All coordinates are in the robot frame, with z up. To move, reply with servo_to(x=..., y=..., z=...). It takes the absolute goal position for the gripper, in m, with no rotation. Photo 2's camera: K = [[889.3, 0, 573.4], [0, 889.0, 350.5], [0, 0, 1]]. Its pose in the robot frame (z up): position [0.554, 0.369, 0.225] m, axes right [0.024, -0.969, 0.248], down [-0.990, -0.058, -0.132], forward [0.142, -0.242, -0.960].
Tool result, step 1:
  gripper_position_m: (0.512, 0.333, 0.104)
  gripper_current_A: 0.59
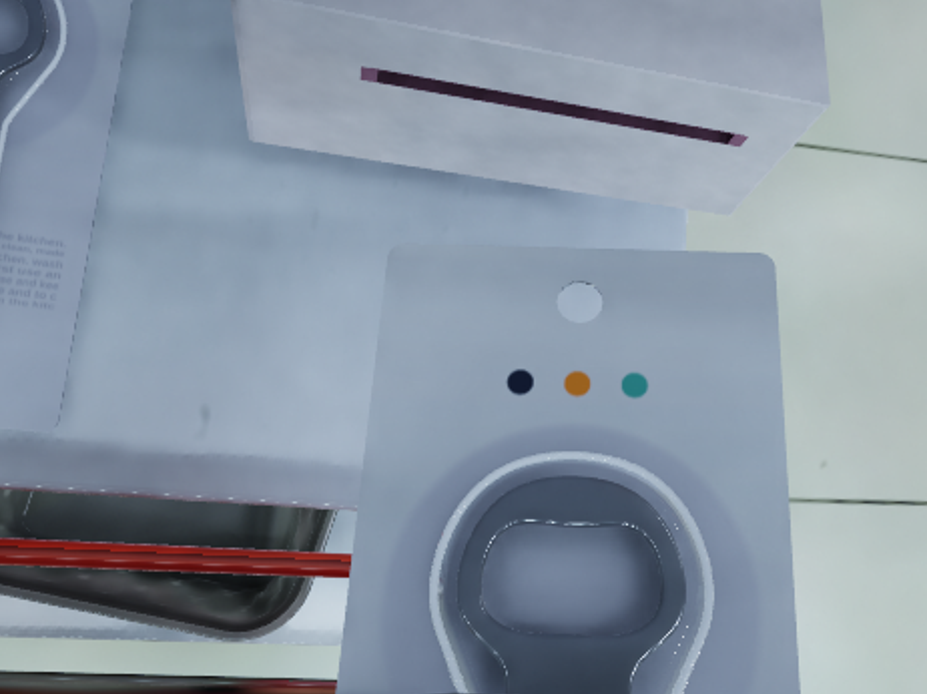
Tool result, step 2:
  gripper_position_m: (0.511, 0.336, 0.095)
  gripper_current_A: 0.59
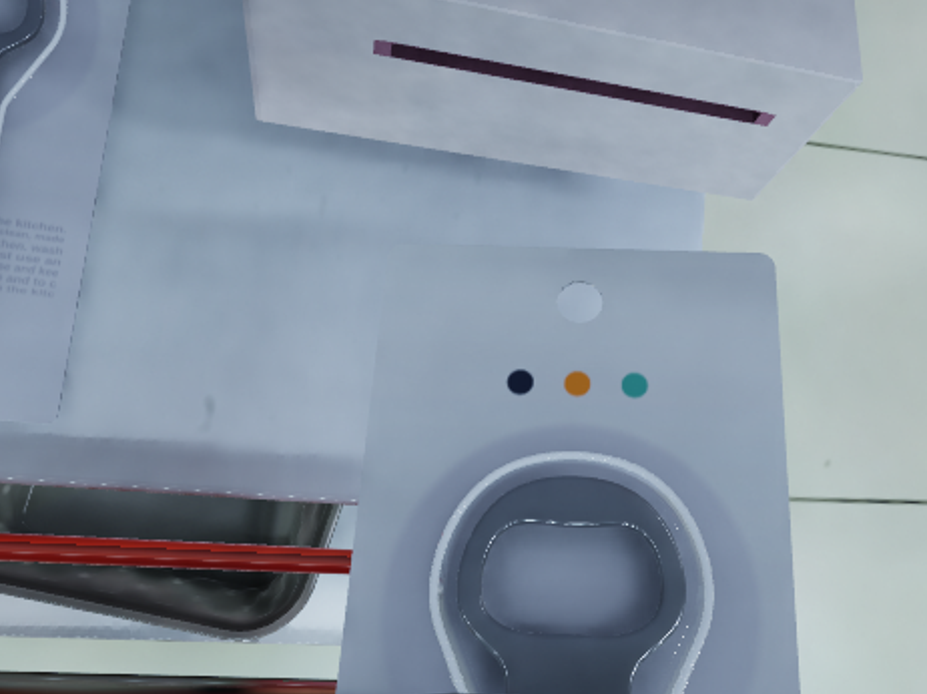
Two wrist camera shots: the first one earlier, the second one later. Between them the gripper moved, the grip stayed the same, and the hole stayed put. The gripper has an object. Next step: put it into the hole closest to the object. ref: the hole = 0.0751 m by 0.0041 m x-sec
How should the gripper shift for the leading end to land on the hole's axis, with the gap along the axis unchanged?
servo_to(x=0.512, y=0.337, z=0.097)
